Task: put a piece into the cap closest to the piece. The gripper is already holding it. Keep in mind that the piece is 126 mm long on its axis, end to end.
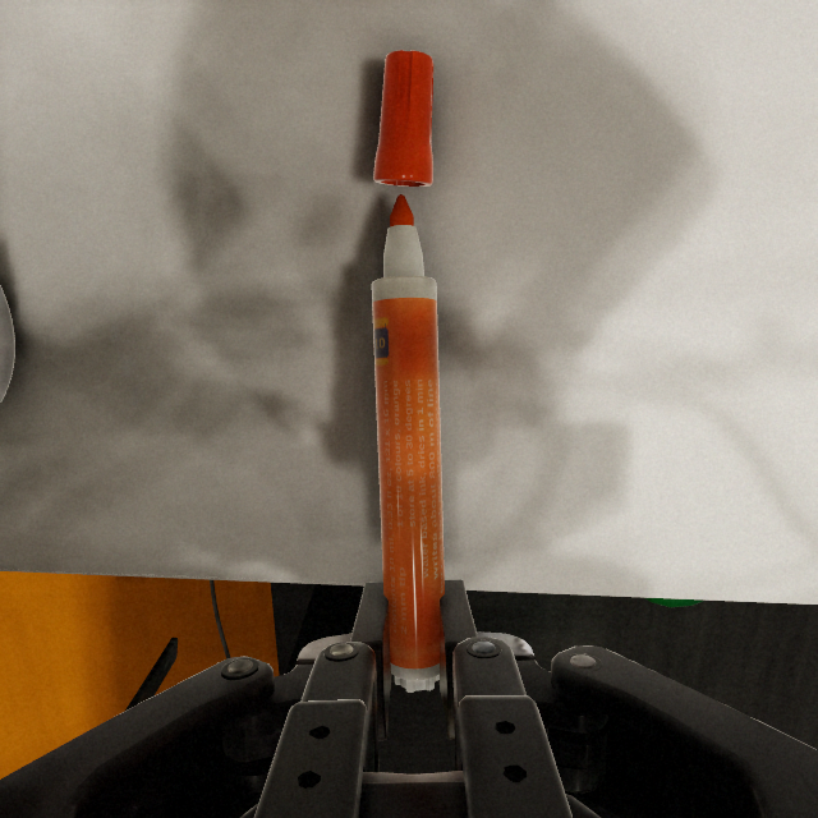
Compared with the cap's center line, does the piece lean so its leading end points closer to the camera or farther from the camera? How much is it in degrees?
farther, 13°
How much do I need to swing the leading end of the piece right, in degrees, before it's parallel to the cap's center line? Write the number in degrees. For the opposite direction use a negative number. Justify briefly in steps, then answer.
Leading end at (400, 194)
50 mm back along its center line: (407, 393)
If it were straight, that would be at (390, 387)
The difference has a component of 16.8 px right
At about 3.76 px/mm, that's 16.8 / 3.76 = 4.5 mm
Its back end leans asin(4.5 / 50) = 5° that way, so its leading end points left
Final answer: 5
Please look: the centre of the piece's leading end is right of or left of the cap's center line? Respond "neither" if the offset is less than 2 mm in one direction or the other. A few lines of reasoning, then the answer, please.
Leading end at (400, 194), cap at (403, 183)
Gap along the axis ≈ 2.5 mm
Pushed straight in, it lands at (401, 183)
Its miss has a component of 1.4 px left
Scale that way ≈ 4.01 px/mm
Offset = 1.4 / 4.01 = 0.3 mm
Final answer: neither
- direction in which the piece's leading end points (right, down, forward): [-0.03, -1.00, -0.05]
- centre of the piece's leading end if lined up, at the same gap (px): (402, 194)
